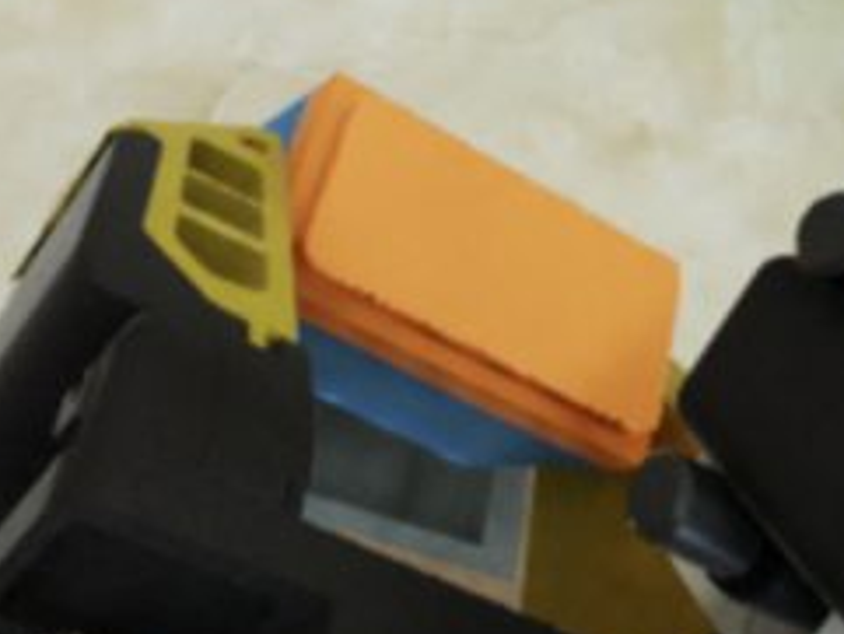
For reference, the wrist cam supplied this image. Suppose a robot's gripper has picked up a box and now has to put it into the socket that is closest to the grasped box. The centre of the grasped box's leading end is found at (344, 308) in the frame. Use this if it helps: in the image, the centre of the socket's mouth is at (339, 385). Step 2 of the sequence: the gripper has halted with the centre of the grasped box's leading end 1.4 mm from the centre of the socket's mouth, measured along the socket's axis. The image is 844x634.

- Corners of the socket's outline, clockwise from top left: (195, 222), (513, 344), (481, 547), (127, 436)
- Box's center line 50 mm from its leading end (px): (499, 266)
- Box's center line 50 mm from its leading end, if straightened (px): (501, 269)
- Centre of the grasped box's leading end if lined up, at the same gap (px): (343, 385)
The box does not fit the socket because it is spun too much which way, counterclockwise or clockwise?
clockwise
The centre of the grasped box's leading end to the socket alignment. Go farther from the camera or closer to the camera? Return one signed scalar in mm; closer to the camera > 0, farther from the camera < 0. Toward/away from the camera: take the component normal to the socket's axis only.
+2.8
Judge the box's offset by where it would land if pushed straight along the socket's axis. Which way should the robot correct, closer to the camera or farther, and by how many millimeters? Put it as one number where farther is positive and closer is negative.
-2.8 mm
